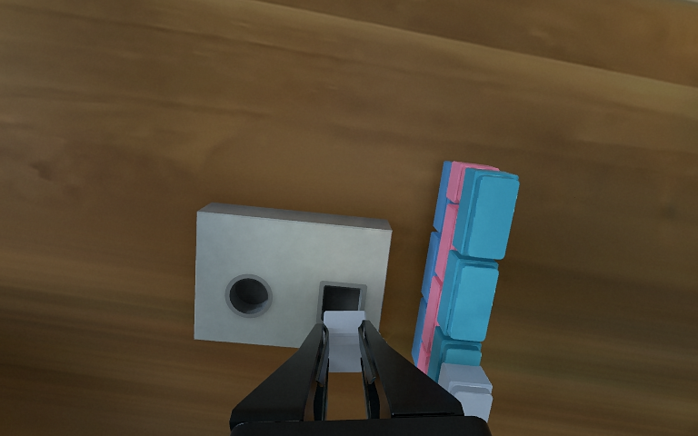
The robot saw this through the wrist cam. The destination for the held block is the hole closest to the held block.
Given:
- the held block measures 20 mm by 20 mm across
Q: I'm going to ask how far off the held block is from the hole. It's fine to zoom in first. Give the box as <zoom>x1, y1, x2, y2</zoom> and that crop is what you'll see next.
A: <zoom>280, 230, 420, 370</zoom>
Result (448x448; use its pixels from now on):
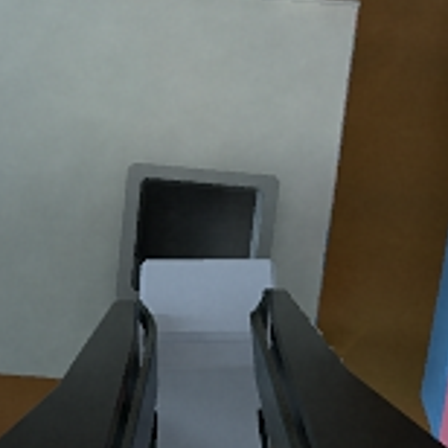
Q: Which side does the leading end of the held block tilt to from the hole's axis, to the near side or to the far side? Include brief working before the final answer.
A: Leading end at [207, 309]
20 mm back along its center line: [210, 409]
If it were straight, that would be at [208, 379]
The difference has a component of 32.7 px to the far side
At about 6.47 px/mm, that's 32.7 / 6.47 = 5.1 mm
Its tail end leans asin(5.1 / 20) = 15° that way, so its leading end points to the near side
So: Near side
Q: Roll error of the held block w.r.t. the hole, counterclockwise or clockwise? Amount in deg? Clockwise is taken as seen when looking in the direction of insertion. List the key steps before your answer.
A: Across its leading end, its midline runs from [142, 310] to [272, 309]
Matched to the hole, that would run from [142, 305] to [272, 313]
So it's rolled about 6° counterclockwise
So: Counterclockwise, 6°
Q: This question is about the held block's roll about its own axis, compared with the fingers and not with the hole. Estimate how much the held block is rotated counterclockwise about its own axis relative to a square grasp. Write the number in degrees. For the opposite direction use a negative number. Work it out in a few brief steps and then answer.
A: Across its leading end, its midline runs from [142, 310] to [272, 309]
Square in the fingers, that would run from [142, 311] to [272, 307]
So it's rolled about 2° clockwise
So: -2
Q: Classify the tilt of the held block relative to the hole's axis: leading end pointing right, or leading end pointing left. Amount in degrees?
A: 0°
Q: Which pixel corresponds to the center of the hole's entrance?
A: [196, 239]
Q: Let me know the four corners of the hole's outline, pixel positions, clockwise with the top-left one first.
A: [141, 177], [264, 188], [250, 300], [130, 290]
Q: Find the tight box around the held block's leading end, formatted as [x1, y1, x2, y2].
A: [141, 258, 274, 358]
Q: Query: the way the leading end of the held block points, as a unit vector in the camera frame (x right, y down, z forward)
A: [-0.03, -0.46, 0.89]
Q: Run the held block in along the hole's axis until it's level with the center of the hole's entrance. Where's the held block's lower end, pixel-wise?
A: [205, 230]
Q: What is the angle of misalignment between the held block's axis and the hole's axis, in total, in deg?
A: 15°
